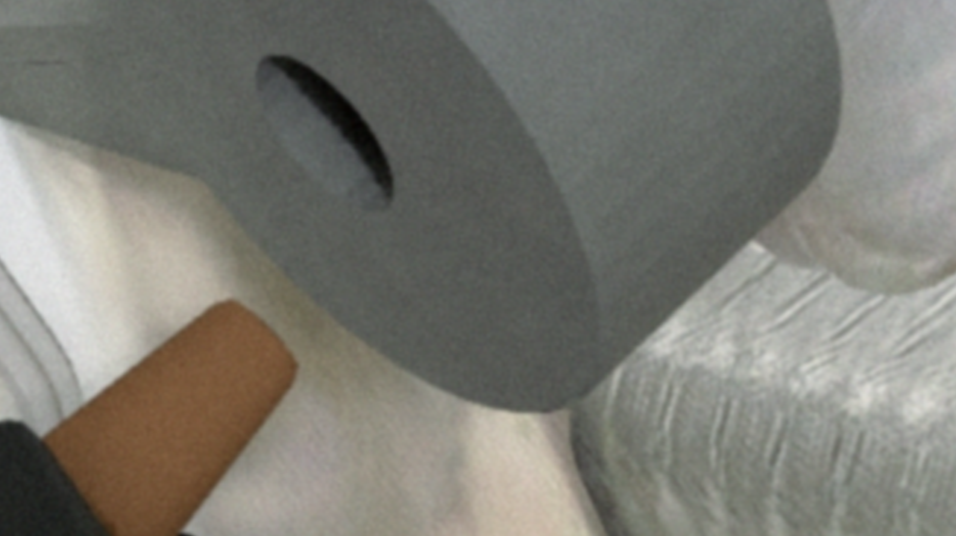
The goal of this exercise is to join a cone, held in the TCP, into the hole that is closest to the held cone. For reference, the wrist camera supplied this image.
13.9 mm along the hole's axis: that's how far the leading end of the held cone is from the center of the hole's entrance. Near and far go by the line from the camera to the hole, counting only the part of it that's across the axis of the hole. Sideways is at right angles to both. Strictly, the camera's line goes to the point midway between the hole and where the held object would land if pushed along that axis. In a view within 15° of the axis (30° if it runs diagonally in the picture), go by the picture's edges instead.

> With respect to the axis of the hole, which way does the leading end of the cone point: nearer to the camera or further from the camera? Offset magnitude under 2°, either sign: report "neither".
nearer

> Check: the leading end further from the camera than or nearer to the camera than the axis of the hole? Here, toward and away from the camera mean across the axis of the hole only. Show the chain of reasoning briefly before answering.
Leading end at (267, 330), hole at (323, 134)
Gap along the axis ≈ 13.9 mm
Pushed straight in, it lands at (405, 210)
Its miss has a component of 12.3 px nearer to the camera
Scale that way ≈ 5.58 px/mm
Offset = 12.3 / 5.58 = 2.2 mm
=> nearer

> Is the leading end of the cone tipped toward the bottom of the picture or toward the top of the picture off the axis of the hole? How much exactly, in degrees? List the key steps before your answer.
Leading end at (267, 330)
10 mm back along its center line: (166, 432)
If it were straight, that would be at (162, 420)
The difference has a component of 12.0 px toward the bottom of the picture
At about 14.7 px/mm, that's 12.0 / 14.7 = 0.8 mm
Its tail end leans asin(0.8 / 10) = 5° that way, so its leading end points toward the top of the picture
=> up, 5°

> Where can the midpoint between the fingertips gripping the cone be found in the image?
(32, 523)

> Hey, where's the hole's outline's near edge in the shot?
(353, 105)

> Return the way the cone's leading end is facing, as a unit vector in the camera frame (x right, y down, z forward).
[0.71, -0.69, 0.16]
